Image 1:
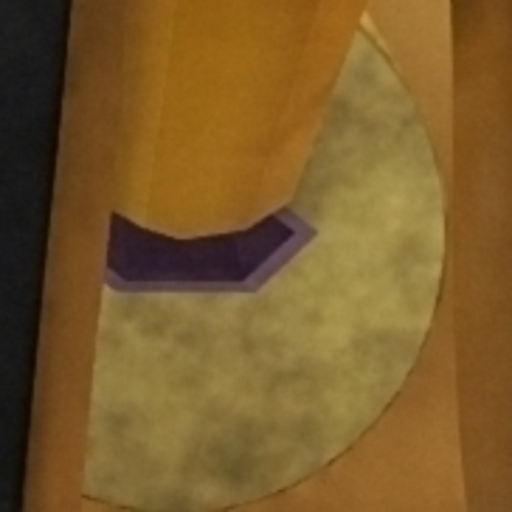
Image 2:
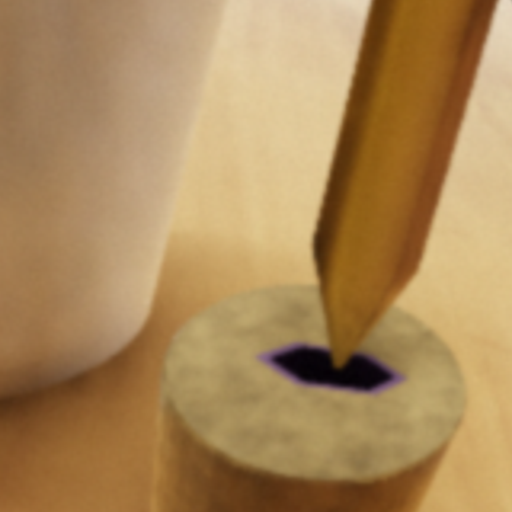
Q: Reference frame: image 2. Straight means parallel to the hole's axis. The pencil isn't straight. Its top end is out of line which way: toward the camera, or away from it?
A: away
